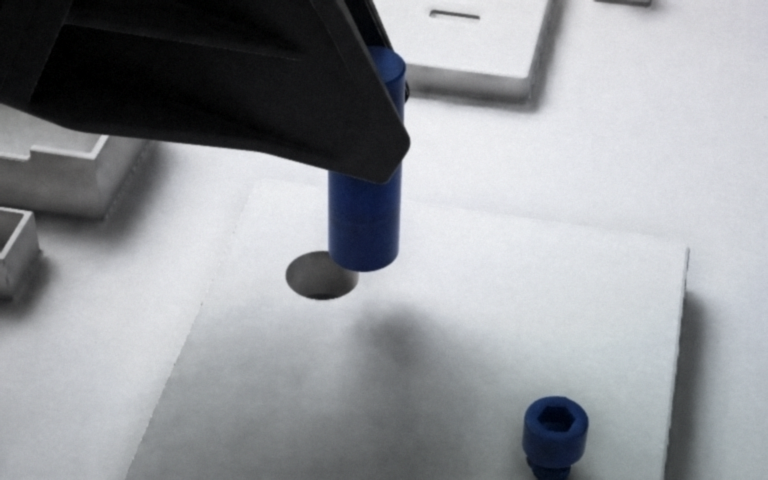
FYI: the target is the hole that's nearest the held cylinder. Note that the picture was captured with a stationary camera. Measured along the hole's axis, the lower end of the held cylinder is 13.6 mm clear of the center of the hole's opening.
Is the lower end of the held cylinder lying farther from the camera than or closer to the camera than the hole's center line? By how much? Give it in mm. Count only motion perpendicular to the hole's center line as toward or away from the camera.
6.9 mm closer
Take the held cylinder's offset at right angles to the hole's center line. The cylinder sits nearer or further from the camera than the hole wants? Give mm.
Nearer, 6.9 mm.
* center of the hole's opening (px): [322, 274]
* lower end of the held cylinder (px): [363, 250]
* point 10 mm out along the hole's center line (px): [322, 241]
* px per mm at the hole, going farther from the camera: 2.9
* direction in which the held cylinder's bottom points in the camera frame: [-0.02, 0.77, 0.64]
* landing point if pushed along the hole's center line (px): [363, 295]
